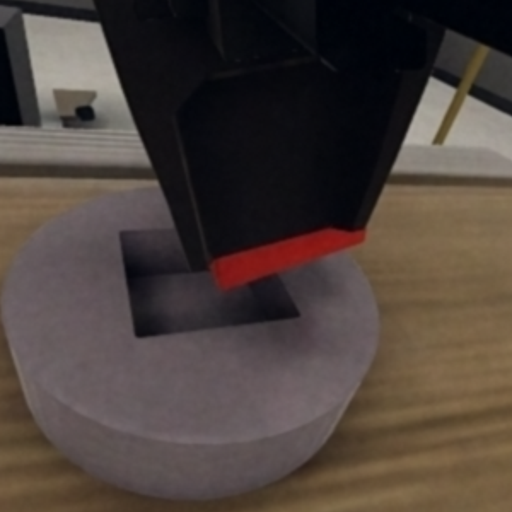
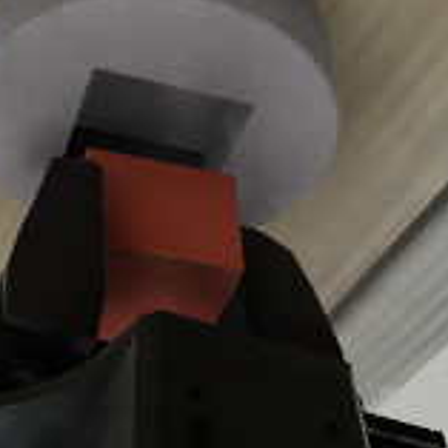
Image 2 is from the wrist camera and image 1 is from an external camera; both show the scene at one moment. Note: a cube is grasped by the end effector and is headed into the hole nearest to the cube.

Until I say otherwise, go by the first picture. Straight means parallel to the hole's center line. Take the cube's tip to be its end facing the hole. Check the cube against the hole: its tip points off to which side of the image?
Right
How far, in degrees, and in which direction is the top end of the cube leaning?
12° to the left
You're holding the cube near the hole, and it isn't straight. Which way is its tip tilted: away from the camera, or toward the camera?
away
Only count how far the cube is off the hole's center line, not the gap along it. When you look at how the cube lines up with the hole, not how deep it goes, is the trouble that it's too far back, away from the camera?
Yes
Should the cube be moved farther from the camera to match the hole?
No
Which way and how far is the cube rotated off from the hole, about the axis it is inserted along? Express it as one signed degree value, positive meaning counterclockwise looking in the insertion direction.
+4°
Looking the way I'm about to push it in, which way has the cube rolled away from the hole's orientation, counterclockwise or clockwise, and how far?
Counterclockwise, 4°.
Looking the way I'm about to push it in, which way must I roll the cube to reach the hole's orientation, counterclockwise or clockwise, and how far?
Clockwise, 4°.
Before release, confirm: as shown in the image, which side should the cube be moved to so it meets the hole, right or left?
Left
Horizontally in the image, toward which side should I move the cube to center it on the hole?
The left.
